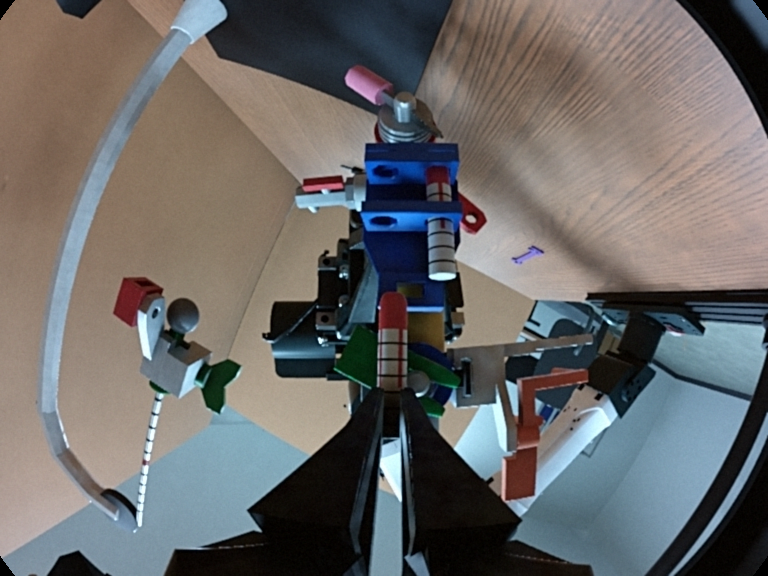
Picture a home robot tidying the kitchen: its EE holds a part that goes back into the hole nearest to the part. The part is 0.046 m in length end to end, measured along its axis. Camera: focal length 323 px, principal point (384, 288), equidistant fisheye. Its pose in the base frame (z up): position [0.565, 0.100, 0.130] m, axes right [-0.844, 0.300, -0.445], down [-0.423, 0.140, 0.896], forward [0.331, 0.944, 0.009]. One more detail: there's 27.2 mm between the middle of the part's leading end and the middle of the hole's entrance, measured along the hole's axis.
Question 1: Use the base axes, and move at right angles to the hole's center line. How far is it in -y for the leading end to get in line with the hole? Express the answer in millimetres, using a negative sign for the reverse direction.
-3.2

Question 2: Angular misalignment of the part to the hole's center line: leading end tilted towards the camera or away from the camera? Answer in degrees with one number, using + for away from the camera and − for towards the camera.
4

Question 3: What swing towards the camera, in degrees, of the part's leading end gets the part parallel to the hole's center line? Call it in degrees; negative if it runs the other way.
4

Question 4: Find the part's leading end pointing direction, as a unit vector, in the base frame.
[0.47, 0.11, -0.87]

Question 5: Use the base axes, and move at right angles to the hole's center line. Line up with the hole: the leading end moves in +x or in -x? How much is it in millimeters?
4.2 mm +x

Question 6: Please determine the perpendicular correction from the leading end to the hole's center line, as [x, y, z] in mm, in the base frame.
[4.2, 3.2, 2.3]

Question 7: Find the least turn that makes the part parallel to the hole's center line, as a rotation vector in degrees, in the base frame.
[-4, 1, -2]

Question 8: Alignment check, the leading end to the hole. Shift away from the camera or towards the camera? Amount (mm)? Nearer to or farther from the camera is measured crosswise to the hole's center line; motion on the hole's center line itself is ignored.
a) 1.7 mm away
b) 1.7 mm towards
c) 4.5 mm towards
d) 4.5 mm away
d

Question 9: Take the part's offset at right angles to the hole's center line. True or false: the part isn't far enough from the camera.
True

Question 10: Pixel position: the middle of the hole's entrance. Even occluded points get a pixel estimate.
(384, 221)

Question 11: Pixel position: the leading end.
(393, 294)

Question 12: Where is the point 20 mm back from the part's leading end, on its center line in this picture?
(392, 355)

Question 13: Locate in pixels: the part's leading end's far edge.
(393, 296)

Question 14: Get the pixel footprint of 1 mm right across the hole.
2.8

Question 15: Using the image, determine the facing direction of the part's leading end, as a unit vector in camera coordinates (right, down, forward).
[0.02, -0.97, 0.26]

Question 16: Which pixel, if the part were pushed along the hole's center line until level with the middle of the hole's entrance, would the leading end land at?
(394, 217)
